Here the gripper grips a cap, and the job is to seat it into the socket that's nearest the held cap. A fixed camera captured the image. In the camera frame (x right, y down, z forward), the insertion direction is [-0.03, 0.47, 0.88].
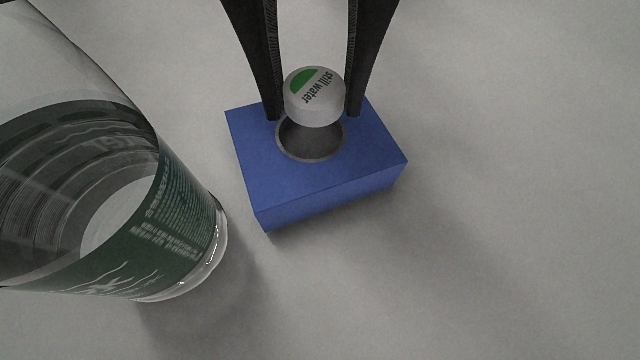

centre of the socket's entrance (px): (310, 132)
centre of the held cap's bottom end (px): (314, 104)
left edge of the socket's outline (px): (278, 131)
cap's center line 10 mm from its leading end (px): (314, 89)
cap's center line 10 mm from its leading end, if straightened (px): (314, 89)
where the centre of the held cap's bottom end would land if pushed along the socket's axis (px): (313, 125)
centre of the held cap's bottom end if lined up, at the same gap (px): (310, 111)
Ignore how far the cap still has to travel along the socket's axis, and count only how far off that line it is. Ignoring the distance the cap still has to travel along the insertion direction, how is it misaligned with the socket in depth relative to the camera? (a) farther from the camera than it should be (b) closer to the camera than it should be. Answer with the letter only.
a
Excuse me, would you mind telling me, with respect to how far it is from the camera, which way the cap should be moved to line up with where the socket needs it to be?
Nearer the camera
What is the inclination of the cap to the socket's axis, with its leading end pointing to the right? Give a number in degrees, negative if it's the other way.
0
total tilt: 0°
